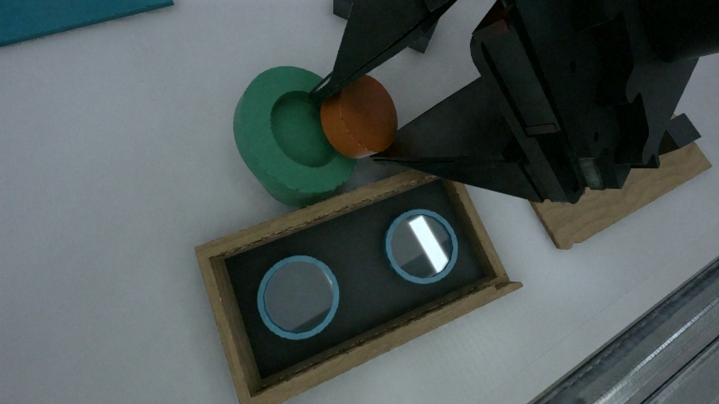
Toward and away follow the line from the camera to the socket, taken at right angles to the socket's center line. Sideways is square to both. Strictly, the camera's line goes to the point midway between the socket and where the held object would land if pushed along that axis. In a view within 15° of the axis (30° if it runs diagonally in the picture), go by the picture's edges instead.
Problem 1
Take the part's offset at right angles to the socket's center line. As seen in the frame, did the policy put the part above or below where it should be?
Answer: Below
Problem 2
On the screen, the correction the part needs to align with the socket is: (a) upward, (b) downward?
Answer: (a) upward
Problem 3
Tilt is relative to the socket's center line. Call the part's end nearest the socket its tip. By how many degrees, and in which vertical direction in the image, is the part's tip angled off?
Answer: 4° up
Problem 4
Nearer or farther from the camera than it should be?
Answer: farther
